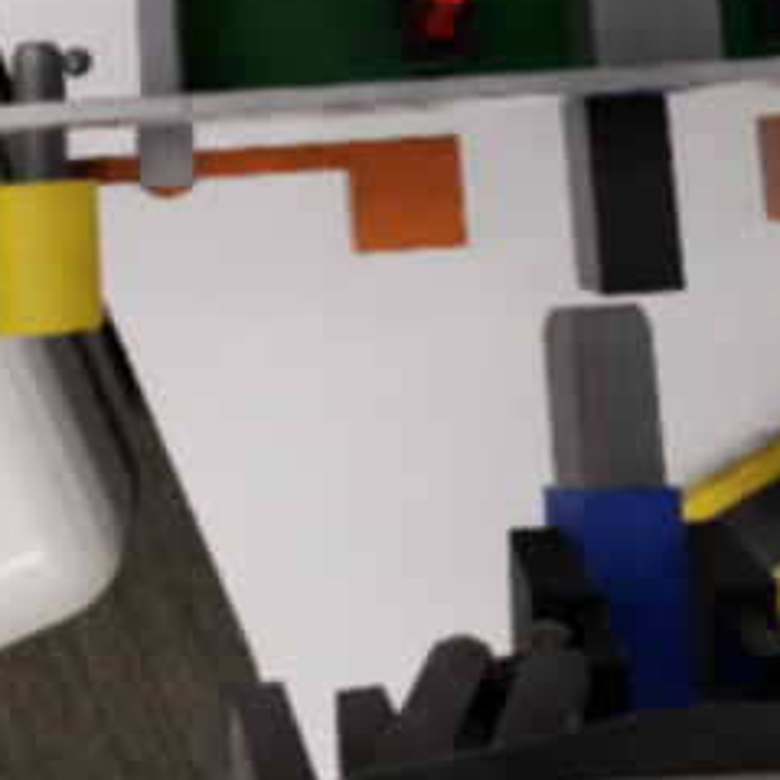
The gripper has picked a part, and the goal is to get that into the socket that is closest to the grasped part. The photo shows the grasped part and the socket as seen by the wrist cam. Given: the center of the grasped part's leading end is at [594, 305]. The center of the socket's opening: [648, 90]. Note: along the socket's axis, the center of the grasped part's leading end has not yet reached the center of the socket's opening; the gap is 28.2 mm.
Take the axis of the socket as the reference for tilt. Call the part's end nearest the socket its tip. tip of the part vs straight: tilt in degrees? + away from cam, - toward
+6°
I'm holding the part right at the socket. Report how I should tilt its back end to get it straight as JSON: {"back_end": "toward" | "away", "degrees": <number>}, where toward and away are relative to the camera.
{"back_end": "away", "degrees": 6}
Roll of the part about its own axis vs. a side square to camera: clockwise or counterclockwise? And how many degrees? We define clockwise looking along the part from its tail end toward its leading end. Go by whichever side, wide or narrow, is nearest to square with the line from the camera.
25 degrees clockwise
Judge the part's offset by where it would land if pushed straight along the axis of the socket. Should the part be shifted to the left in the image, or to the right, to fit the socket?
It should be shifted to the right.
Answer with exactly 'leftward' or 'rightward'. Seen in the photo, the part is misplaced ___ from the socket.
leftward
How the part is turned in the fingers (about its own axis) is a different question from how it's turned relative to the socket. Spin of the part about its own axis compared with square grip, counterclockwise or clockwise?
clockwise
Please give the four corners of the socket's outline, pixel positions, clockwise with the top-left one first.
[591, 95], [610, 91], [709, 85], [684, 89]
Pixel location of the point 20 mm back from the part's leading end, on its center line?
[607, 461]
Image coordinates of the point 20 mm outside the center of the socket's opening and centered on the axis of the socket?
[662, 240]
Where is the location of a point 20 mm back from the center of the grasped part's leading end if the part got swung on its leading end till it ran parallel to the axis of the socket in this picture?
[607, 459]
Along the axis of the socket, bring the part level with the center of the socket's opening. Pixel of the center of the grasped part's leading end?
[576, 95]
